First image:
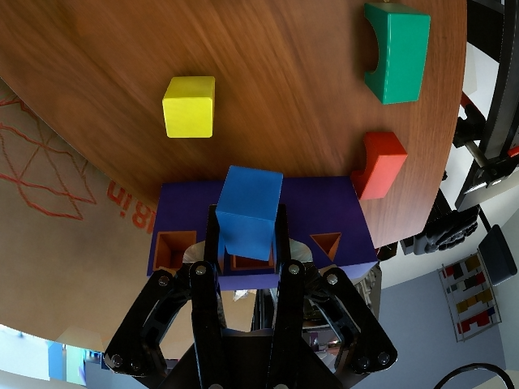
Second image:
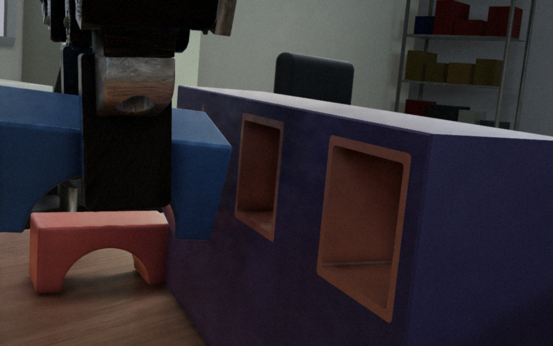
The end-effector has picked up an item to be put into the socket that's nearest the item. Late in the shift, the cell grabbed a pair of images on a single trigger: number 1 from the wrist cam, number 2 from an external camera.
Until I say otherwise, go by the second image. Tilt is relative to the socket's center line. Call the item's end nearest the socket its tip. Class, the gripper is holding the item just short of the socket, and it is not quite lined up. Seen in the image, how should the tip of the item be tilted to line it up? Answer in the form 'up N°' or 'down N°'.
up 3.7°
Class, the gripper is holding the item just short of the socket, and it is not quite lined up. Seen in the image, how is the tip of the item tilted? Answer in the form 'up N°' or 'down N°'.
down 3.7°
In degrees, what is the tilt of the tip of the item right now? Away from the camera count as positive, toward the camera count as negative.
+1.6°
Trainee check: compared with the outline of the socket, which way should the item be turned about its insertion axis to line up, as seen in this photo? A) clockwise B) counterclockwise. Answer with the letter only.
B
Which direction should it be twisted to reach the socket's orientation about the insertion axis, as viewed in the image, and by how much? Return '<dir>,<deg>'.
counterclockwise,14.9
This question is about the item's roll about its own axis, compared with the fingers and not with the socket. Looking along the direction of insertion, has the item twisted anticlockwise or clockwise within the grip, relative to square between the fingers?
clockwise
